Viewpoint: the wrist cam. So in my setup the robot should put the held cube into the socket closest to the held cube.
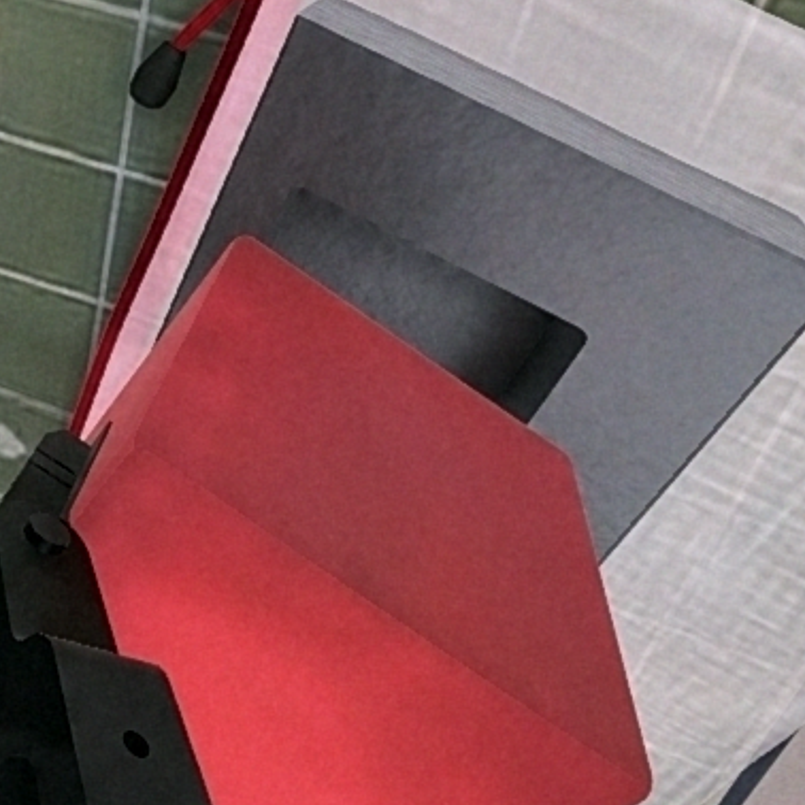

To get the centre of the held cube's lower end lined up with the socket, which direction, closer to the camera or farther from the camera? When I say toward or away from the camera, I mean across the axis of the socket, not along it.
farther
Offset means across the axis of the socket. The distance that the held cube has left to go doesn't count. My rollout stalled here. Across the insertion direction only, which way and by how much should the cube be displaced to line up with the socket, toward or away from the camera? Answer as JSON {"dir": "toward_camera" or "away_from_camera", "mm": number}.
{"dir": "away_from_camera", "mm": 12.4}
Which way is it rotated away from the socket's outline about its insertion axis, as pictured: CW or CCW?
CW
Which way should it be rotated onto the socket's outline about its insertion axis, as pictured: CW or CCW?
CCW
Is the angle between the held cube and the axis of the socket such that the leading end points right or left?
left
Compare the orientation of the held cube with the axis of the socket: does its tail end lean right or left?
right
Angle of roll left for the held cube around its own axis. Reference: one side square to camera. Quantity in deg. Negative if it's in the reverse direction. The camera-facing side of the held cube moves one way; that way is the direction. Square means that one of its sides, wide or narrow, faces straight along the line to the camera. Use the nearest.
-25
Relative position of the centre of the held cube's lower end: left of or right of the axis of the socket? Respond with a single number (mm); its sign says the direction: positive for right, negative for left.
-8.4
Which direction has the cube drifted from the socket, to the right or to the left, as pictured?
It has drifted to the left.
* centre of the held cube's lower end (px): [297, 466]
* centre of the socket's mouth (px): [368, 377]
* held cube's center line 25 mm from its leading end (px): [278, 555]
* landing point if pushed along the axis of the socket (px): [350, 325]
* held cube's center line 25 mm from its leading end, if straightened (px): [264, 552]
